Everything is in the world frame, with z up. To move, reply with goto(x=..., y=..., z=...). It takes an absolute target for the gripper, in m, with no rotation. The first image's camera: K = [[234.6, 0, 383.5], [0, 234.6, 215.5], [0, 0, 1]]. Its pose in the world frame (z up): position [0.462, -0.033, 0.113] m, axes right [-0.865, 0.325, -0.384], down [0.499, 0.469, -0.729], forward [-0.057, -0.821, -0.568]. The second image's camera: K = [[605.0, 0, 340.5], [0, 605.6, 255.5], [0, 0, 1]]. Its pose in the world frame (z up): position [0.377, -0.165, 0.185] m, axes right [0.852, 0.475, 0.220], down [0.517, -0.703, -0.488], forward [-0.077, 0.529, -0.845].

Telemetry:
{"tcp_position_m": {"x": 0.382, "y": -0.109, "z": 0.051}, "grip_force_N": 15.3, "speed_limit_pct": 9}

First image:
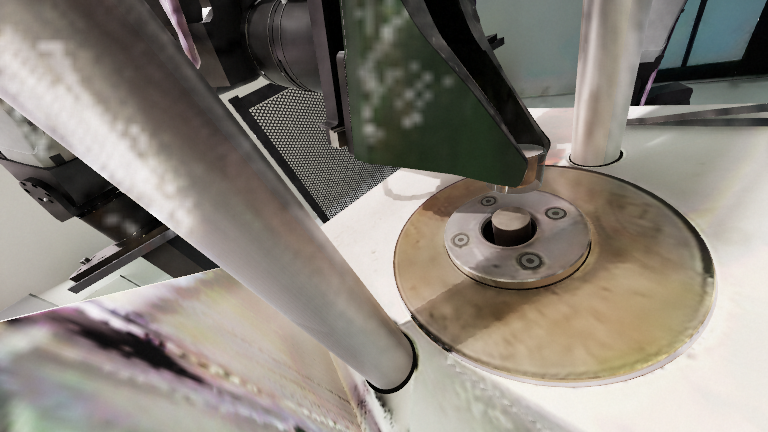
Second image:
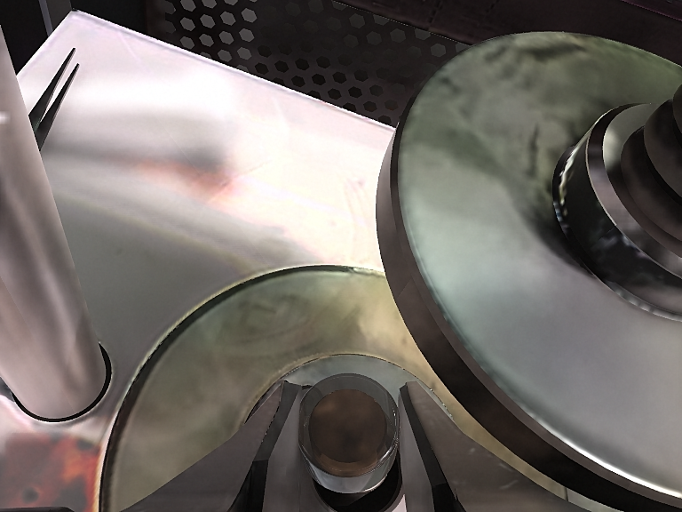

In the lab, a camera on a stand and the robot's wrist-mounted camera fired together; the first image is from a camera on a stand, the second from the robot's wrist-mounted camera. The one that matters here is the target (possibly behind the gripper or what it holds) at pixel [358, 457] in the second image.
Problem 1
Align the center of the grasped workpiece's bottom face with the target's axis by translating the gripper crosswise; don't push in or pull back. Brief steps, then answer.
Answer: Now at {"x": 0.382, "y": -0.109, "z": 0.051}
Move by {"x": 0.006, "y": 0.003, "z": 0.000}
x: 0.382 + 0.006 = 0.388
y: -0.109 + 0.003 = -0.106
z: 0.051 + 0.000 = 0.051
Answer: goto(x=0.388, y=-0.106, z=0.051)
